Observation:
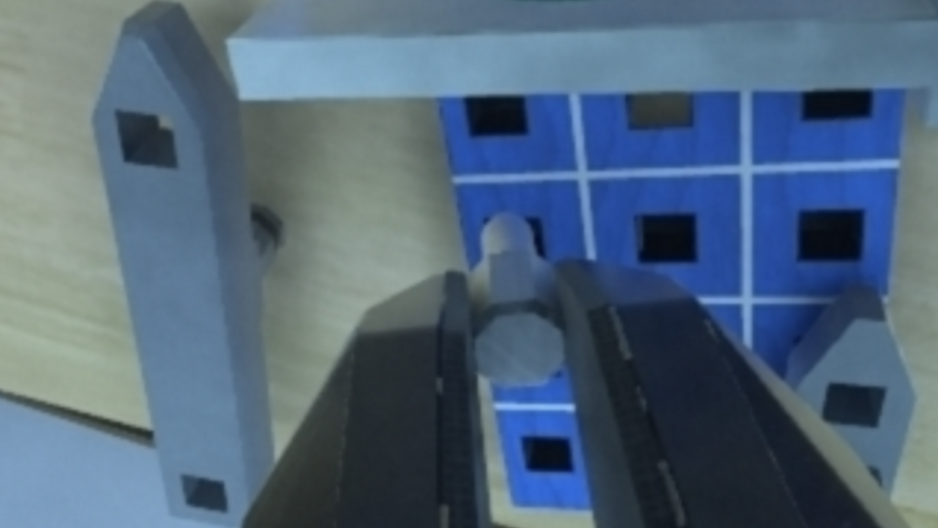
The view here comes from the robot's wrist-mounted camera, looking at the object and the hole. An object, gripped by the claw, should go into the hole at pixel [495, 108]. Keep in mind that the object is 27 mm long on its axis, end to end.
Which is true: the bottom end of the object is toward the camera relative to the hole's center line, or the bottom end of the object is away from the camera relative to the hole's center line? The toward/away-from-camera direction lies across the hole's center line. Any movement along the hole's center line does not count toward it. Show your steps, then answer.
Leading end at (505, 225), hole at (495, 108)
Gap along the axis ≈ 14.6 mm
Pushed straight in, it lands at (522, 169)
Its miss has a component of 49.3 px away from the camera
Scale that way ≈ 6.27 px/mm
Offset = 49.3 / 6.27 = 7.9 mm
Answer: away
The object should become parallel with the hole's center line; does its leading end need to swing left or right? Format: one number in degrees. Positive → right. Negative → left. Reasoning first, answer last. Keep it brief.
Leading end at (505, 225)
20 mm back along its center line: (515, 312)
If it were straight, that would be at (477, 321)
The difference has a component of 32.8 px right
At about 9.04 px/mm, that's 32.8 / 9.04 = 3.6 mm
Its rear end leans asin(3.6 / 20) = 10° that way, so its leading end points left
Answer: 10
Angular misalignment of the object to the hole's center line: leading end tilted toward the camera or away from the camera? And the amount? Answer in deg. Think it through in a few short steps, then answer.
Leading end at (505, 225)
20 mm back along its center line: (515, 312)
If it were straight, that would be at (477, 321)
The difference has a component of 18.3 px toward the camera
At about 6.99 px/mm, that's 18.3 / 6.99 = 2.6 mm
Its rear end leans asin(2.6 / 20) = 7° that way, so its leading end points away from the camera
Answer: away, 7°
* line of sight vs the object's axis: 29°
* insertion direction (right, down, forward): [0.20, -0.52, 0.83]
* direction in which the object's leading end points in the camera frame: [-0.01, -0.46, 0.89]
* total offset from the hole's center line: 10.1 mm
